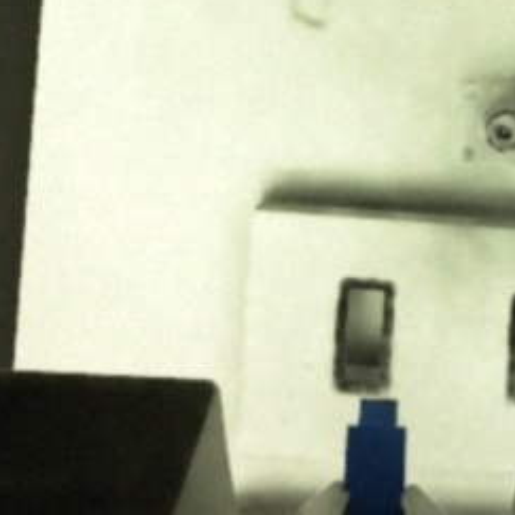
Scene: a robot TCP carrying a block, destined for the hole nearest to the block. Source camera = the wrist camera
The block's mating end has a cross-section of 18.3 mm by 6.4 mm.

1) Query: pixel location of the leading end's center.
(378, 449)
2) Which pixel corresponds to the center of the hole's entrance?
(363, 336)
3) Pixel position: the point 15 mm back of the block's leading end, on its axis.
(374, 503)
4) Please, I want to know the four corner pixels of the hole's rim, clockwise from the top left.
(348, 287), (385, 290), (378, 385), (341, 382)
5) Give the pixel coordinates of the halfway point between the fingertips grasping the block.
(371, 506)
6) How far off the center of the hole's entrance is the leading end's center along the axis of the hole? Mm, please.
29.7 mm
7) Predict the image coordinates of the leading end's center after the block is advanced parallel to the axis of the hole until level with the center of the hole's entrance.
(382, 384)
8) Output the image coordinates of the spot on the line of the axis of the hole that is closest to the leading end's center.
(355, 392)
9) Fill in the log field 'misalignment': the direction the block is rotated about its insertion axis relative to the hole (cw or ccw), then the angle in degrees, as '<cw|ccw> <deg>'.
ccw 3
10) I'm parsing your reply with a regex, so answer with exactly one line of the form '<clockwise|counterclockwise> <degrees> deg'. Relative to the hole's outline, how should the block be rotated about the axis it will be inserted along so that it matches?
clockwise 3 deg
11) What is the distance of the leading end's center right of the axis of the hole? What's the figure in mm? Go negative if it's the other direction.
4.8
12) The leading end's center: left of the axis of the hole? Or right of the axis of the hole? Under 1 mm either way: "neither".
Right
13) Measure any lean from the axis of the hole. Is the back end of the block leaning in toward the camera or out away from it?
away
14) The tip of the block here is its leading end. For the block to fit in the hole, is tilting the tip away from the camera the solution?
Yes
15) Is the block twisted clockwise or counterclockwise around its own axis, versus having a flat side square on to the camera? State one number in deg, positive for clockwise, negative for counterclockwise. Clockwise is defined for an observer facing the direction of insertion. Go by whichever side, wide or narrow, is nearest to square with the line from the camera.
-3
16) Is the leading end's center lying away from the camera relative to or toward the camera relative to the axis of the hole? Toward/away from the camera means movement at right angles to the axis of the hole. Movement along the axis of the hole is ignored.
Away
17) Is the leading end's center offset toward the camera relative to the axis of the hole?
No
